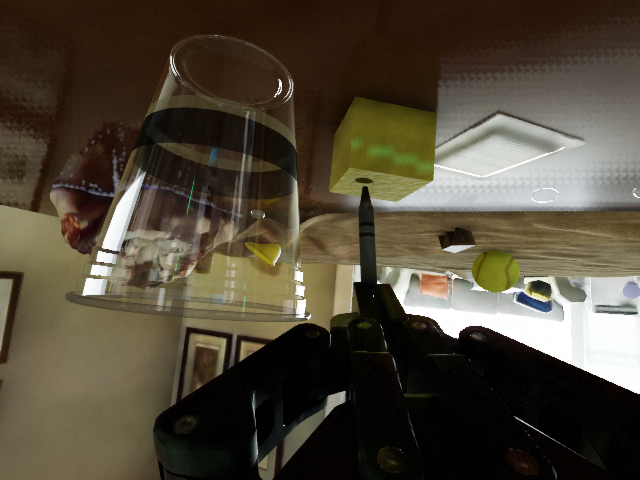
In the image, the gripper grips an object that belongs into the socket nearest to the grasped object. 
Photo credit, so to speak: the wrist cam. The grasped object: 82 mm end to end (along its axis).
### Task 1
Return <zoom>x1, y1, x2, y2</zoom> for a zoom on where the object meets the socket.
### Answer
<zoom>310, 160, 410, 260</zoom>
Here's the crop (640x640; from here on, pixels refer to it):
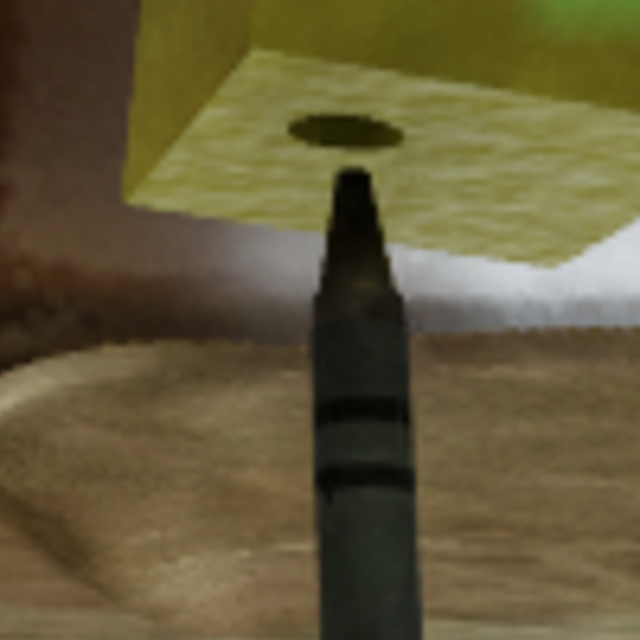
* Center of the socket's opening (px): (346, 133)
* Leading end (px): (352, 167)
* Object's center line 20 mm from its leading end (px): (361, 390)
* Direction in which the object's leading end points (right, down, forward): [0.00, -0.95, 0.30]
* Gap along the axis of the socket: 2.4 mm
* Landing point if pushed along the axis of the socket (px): (354, 140)
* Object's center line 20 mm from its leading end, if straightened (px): (333, 400)
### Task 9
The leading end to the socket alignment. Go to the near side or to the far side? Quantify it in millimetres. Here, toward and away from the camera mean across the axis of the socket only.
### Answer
Near side, 1.7 mm
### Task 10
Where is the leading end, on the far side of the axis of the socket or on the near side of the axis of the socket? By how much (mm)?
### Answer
Far side, 1.7 mm
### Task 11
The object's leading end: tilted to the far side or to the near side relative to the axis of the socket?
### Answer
Far side
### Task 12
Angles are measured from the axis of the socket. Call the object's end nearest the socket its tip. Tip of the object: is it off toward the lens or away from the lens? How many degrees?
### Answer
Away from the lens, 8°
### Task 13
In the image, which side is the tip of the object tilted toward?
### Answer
Left
